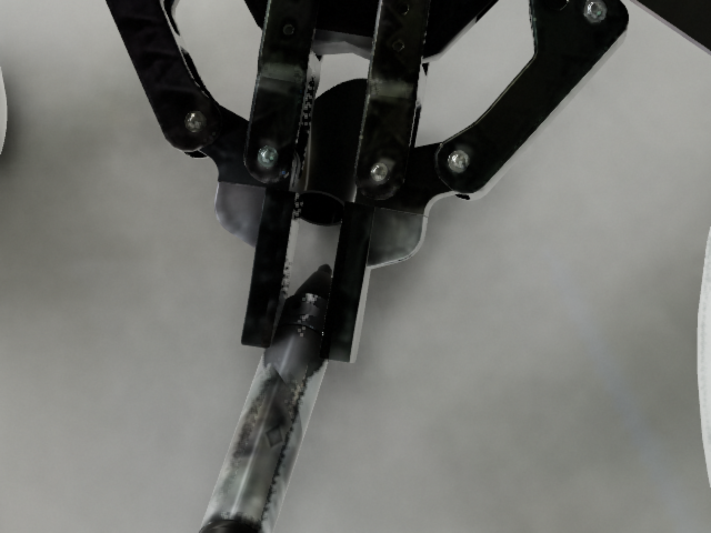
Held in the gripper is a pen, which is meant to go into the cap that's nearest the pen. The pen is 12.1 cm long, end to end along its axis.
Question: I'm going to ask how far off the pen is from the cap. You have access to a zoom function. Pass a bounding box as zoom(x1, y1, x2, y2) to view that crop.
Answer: zoom(170, 180, 420, 430)
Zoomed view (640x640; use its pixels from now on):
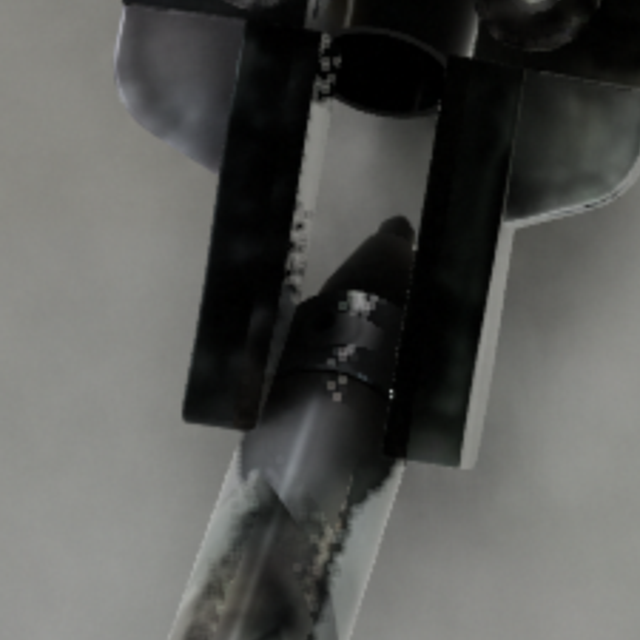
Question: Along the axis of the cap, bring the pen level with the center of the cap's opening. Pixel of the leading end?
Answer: (434, 81)
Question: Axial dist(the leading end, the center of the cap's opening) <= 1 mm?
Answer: No
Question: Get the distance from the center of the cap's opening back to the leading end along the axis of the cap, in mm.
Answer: 16.6
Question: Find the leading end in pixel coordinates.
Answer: (401, 219)
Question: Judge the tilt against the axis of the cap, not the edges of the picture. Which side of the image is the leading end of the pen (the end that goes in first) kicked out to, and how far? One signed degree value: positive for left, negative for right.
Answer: -3°
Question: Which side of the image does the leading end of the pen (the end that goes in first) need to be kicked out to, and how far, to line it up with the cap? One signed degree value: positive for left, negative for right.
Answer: 3°
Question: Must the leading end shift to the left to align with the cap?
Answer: Yes
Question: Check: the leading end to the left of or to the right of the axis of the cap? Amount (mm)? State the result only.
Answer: 5.2 mm right
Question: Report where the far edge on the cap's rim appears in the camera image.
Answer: (373, 109)
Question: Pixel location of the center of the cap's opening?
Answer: (382, 72)
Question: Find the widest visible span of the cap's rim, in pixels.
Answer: 138
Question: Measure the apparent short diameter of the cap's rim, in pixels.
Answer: 75
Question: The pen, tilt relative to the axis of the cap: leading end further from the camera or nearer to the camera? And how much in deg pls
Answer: 22 degrees further
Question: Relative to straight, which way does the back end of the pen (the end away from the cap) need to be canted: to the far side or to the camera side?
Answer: Far side
